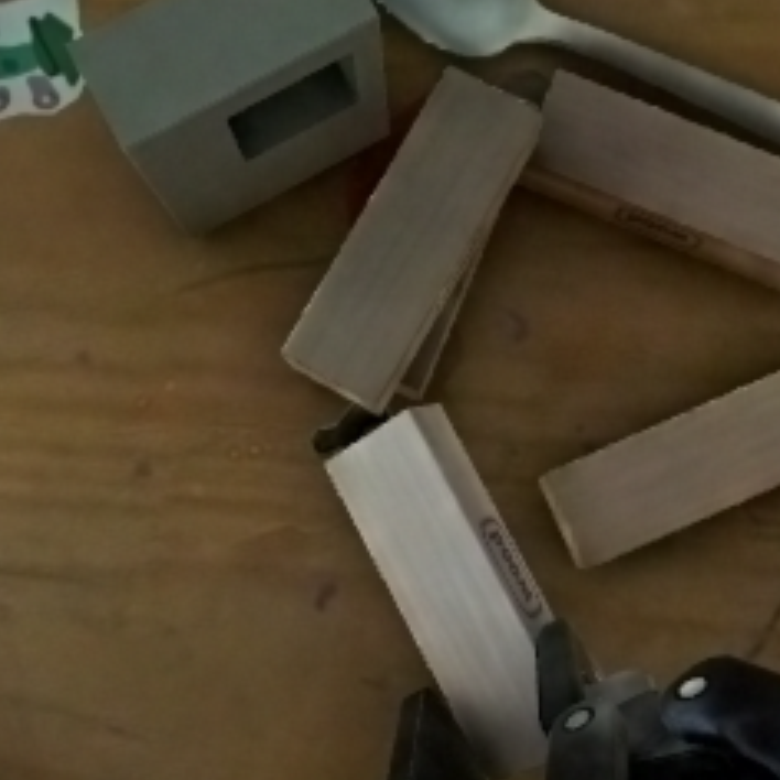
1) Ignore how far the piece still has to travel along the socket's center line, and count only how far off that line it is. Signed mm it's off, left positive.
17.6 mm
